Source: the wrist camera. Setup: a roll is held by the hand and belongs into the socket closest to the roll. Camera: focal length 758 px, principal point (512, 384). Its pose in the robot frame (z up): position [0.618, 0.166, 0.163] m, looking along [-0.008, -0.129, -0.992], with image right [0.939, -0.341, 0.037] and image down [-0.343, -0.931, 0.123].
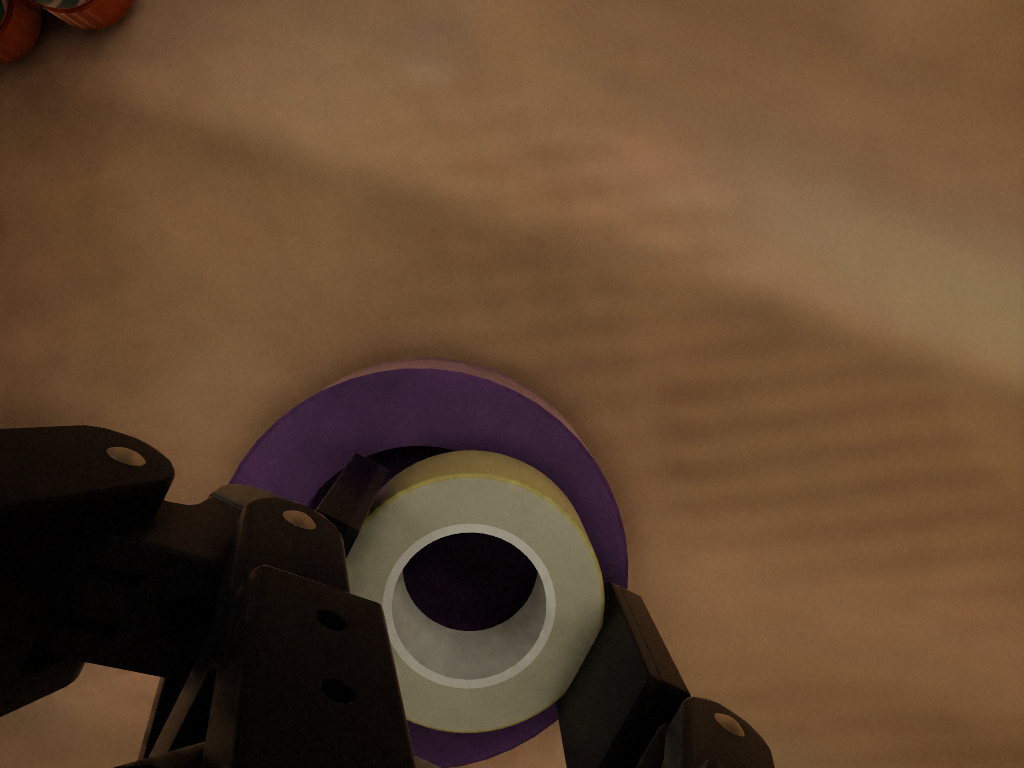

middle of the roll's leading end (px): (470, 566)
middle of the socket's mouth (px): (420, 577)
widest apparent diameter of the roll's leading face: 239 px
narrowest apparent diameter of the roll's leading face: 228 px
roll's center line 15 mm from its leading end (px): (469, 599)
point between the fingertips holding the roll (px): (474, 570)
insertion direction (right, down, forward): [-0.04, -0.12, 0.99]
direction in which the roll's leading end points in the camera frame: [-0.05, -0.13, 0.99]
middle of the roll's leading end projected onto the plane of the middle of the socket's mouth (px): (470, 563)
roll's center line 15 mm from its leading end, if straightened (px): (468, 599)
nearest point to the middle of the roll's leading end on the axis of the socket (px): (419, 580)
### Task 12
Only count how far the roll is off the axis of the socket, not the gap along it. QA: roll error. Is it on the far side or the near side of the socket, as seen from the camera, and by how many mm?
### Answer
Near side, 3.9 mm
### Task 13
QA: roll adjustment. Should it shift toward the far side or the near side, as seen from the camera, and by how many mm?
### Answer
Far side, 3.9 mm
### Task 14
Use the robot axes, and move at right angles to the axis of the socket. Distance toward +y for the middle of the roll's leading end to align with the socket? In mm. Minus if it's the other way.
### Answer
0.9
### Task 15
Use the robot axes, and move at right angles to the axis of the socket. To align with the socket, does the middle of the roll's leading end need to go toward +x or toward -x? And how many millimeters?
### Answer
-x, 9.8 mm
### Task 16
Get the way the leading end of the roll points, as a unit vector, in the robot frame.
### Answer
[-0.01, 0.01, -1.00]
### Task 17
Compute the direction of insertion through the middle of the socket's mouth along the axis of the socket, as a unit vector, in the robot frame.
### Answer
[0.00, 0.00, -1.00]
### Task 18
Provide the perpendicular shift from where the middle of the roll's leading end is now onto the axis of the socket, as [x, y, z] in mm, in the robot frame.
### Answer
[-9.8, 0.9, 0.0]
